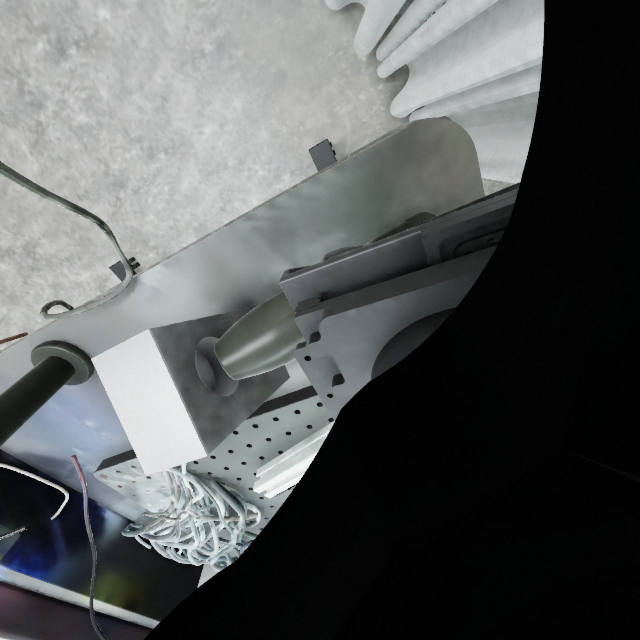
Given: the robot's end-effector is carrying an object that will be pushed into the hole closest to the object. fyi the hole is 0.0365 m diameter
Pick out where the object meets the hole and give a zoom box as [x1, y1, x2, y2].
[160, 260, 310, 410]
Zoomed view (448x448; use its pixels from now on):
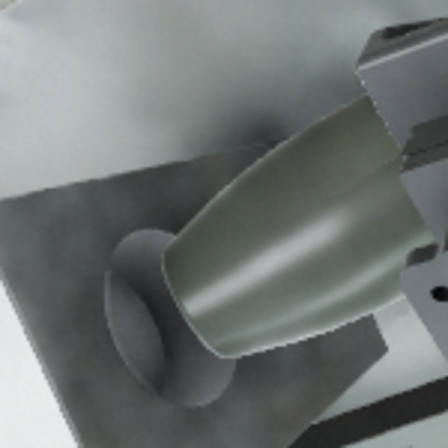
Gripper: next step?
Swing the object's back end 7.1° down in the image and 22.5° toward the camera, pivoting on its leading end. Then guide it straight in.
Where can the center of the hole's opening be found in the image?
(176, 315)
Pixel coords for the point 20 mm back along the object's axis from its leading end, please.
(284, 253)
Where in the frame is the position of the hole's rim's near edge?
(114, 342)
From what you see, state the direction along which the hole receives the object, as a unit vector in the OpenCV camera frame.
[-0.88, 0.38, 0.29]
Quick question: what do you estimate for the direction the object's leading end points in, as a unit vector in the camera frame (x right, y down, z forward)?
[-0.86, 0.50, -0.10]
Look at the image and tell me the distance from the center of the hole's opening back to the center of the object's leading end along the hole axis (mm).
5
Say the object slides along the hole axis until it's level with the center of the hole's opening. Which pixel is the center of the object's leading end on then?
(174, 314)
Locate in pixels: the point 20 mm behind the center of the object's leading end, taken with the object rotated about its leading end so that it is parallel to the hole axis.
(277, 270)
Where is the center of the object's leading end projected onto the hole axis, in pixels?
(195, 307)
